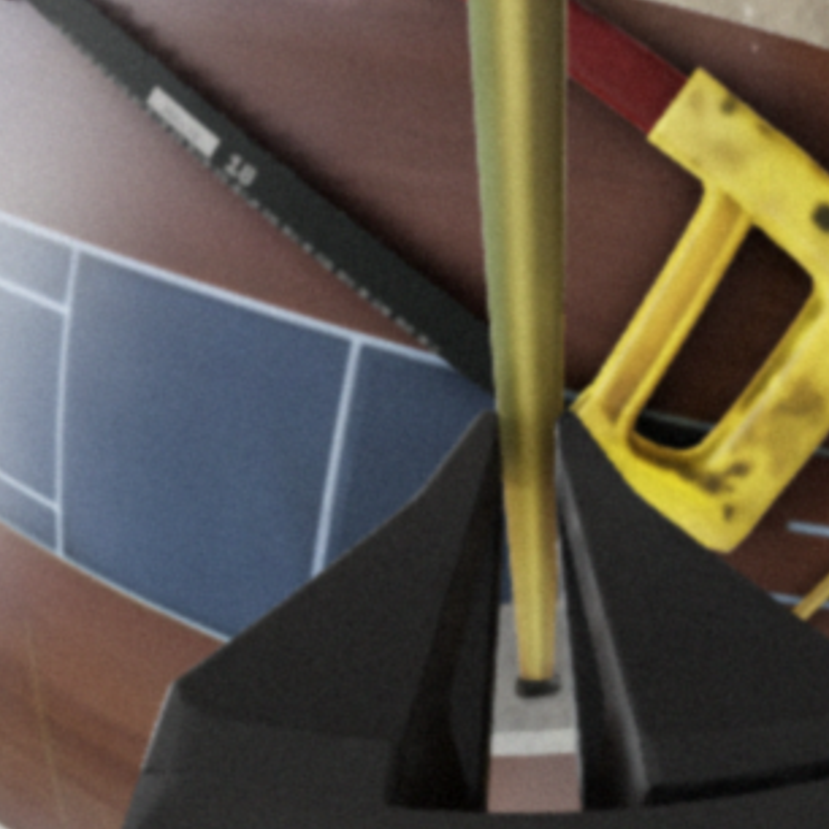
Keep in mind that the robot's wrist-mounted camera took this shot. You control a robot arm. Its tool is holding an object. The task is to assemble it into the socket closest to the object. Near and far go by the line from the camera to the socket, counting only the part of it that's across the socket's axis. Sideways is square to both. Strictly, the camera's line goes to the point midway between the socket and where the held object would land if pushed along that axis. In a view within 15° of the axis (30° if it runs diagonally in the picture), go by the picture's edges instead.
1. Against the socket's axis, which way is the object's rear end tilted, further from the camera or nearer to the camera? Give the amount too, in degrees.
15° nearer
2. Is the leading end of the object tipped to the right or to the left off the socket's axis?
left
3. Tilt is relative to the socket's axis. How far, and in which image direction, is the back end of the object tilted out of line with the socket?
7° to the right
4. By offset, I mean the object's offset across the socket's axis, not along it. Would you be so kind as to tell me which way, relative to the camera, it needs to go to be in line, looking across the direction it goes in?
Away from the camera
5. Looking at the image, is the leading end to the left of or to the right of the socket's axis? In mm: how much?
1.2 mm right
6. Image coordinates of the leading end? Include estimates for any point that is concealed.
[536, 672]
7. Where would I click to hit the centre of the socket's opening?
[538, 684]
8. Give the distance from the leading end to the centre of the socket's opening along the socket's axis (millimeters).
13.6
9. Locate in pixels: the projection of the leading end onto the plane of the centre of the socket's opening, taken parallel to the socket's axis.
[546, 691]
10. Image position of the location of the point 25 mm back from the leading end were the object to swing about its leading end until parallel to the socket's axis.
[517, 632]
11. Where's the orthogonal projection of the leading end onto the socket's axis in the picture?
[528, 665]
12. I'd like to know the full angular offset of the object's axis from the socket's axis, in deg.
17
